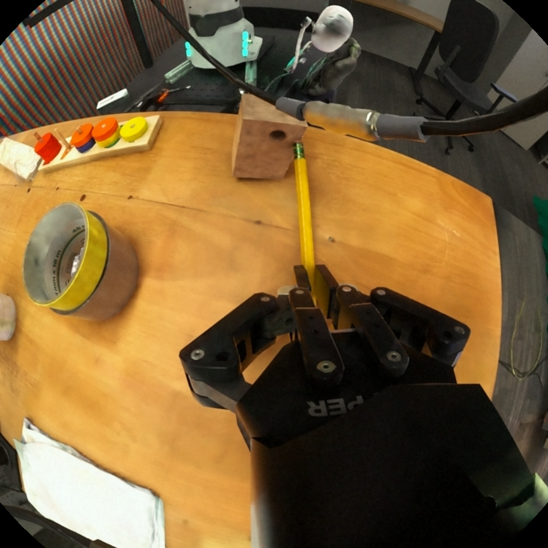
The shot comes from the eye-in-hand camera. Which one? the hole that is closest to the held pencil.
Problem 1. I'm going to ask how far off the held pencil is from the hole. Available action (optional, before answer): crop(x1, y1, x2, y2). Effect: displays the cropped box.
crop(240, 110, 350, 220)
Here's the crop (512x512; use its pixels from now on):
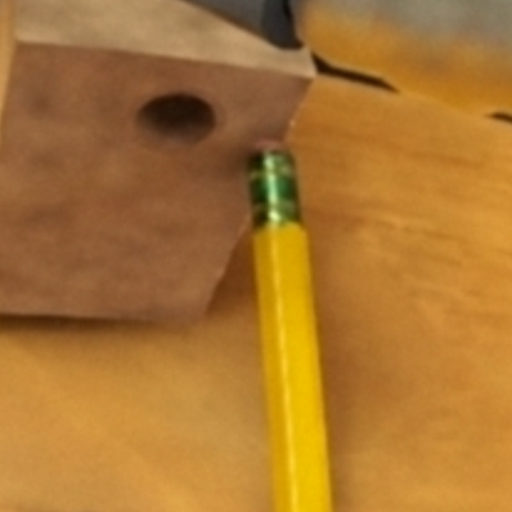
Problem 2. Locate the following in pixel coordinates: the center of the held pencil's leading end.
(269, 142)
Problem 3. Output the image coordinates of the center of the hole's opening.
(175, 121)
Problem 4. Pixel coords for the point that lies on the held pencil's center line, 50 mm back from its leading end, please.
(293, 407)
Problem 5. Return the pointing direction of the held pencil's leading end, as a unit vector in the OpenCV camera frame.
[-0.05, -1.00, 0.03]
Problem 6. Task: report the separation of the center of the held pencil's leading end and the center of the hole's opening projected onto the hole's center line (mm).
0.7 mm
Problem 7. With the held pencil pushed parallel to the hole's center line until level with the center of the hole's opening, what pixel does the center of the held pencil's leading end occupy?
(268, 140)
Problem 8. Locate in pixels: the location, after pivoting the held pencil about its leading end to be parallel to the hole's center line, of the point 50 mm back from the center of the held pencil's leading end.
(317, 374)
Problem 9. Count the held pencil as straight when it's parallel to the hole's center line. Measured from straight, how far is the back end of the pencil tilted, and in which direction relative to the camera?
12°, away from the camera
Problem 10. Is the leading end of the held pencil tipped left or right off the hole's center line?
right
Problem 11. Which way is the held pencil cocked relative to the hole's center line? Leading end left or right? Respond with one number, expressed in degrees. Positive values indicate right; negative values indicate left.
5
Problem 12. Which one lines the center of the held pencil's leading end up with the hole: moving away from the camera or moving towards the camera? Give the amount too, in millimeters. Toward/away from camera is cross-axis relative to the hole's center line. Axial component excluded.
towards, 8.4 mm
